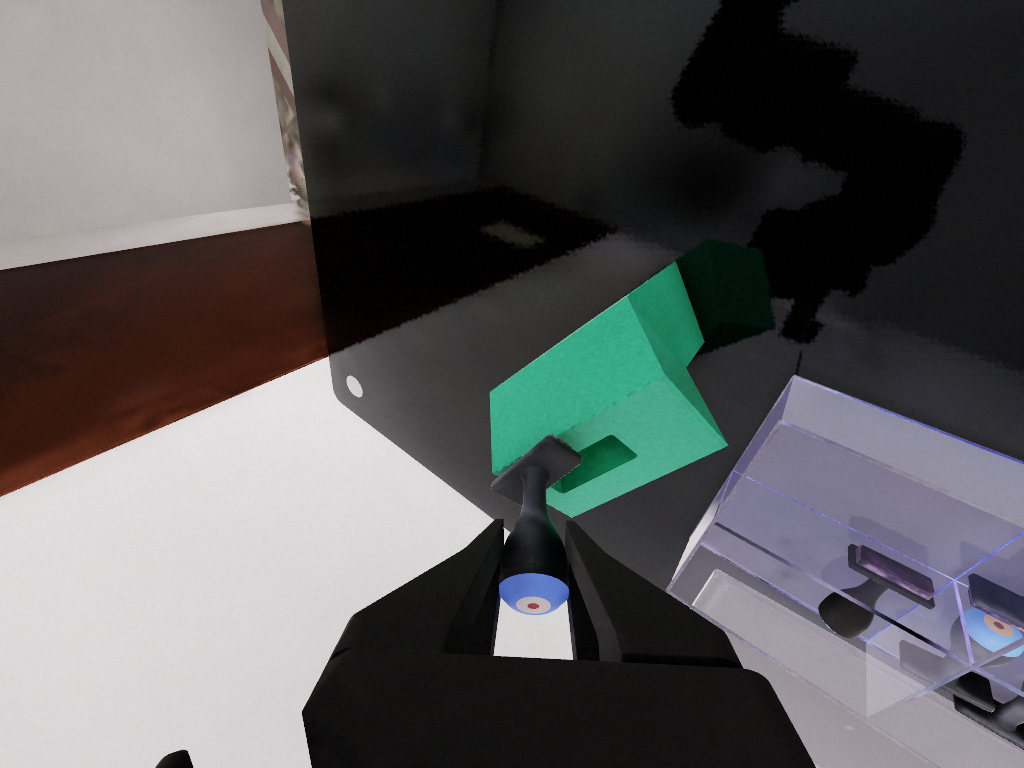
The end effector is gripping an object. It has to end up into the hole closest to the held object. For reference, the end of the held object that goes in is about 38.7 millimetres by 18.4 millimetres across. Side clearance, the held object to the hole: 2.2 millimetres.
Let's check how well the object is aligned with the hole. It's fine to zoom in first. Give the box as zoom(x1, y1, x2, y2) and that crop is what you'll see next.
zoom(330, 370, 660, 700)
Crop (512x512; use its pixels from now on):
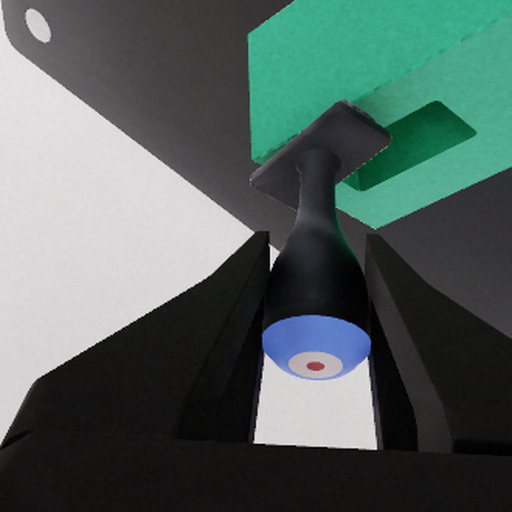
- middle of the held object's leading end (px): [318, 140]
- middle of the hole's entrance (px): [395, 149]
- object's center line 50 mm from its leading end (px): [316, 315]
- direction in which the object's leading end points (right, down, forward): [0.06, -0.59, 0.80]
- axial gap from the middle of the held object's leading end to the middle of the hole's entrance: 3.9 mm
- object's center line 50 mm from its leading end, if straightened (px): [341, 330]
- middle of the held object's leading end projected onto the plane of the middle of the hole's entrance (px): [317, 129]

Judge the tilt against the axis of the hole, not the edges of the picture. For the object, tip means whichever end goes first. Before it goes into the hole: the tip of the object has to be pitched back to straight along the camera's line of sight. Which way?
Toward the lens

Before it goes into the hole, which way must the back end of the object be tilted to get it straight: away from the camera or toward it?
The back end must be tilted 9° away from the camera.

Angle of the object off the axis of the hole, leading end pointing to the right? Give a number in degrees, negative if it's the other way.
5

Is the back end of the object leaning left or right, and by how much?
Left, 5°

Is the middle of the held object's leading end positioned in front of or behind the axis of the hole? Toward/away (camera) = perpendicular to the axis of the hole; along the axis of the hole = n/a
in front

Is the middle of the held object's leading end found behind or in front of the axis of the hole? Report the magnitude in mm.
in front, 16.1 mm

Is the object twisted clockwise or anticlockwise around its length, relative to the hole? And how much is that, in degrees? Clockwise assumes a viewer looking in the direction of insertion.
anticlockwise, 11°

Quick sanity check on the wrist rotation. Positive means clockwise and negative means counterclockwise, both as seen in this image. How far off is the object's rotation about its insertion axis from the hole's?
-11°

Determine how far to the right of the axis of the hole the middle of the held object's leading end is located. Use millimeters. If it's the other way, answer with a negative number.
-21.1

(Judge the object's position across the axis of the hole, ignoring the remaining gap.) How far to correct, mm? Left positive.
-21.1 mm
